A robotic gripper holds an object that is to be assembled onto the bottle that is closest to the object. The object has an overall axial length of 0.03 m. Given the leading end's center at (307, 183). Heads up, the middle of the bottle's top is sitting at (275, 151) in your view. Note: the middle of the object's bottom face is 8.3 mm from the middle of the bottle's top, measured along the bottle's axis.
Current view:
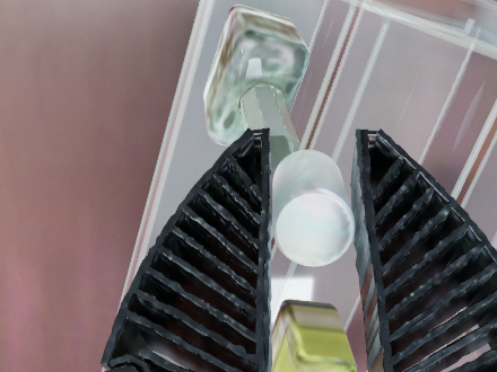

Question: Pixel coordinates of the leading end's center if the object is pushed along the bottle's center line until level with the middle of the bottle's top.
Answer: (301, 165)
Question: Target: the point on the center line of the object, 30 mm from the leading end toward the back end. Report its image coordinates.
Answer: (314, 229)
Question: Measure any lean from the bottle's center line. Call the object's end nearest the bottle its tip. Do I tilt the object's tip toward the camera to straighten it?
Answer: Yes.
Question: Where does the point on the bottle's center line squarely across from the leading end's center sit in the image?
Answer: (280, 168)
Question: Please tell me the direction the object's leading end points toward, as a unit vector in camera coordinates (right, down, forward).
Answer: [0.01, -0.21, 0.98]
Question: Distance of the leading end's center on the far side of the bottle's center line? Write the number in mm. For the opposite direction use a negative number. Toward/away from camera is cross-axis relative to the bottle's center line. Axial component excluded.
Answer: 6
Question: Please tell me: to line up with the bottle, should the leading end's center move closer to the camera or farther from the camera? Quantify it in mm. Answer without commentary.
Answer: closer, 6 mm
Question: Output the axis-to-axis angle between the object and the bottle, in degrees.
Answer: 17°
